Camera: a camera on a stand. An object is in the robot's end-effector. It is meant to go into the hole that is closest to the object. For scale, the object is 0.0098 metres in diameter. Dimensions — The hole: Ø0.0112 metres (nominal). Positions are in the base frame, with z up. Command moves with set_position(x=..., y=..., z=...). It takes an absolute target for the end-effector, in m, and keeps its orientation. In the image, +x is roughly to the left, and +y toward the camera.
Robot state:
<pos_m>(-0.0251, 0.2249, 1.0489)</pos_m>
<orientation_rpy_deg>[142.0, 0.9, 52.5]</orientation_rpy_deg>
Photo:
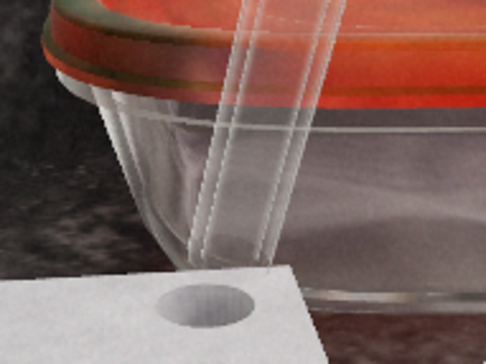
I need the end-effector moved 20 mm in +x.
set_position(x=-0.0051, y=0.2249, z=1.0489)
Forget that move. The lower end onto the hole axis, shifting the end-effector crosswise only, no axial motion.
set_position(x=-0.0228, y=0.2312, z=1.0489)
